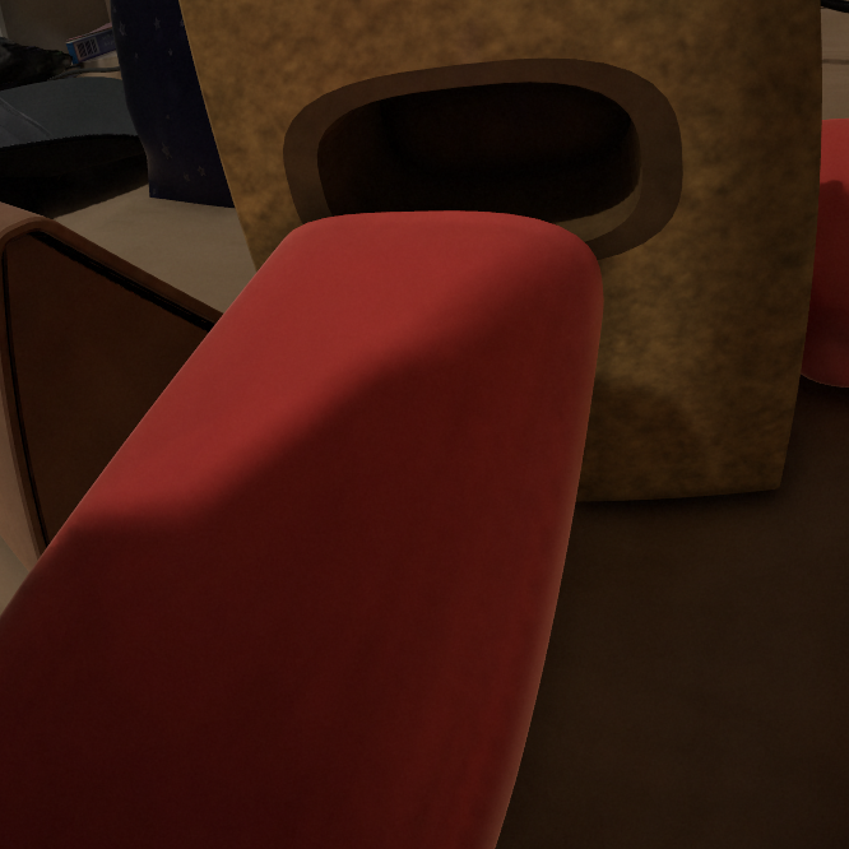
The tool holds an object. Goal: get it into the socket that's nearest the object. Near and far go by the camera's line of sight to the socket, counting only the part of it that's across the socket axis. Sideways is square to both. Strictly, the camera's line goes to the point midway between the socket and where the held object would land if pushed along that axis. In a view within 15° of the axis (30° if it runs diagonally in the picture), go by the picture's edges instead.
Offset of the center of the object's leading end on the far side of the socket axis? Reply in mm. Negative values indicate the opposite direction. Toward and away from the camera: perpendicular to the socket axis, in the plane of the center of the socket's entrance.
11.4
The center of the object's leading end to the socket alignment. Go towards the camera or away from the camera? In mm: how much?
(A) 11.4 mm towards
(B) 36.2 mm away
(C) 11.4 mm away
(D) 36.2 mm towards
A
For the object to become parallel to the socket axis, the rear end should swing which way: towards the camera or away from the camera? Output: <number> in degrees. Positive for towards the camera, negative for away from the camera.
6.6
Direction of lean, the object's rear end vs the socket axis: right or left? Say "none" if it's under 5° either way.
none
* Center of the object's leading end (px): [431, 289]
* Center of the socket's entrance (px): [473, 175]
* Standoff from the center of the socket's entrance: 9.8 mm
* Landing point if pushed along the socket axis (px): [448, 249]
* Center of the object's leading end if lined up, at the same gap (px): [457, 210]
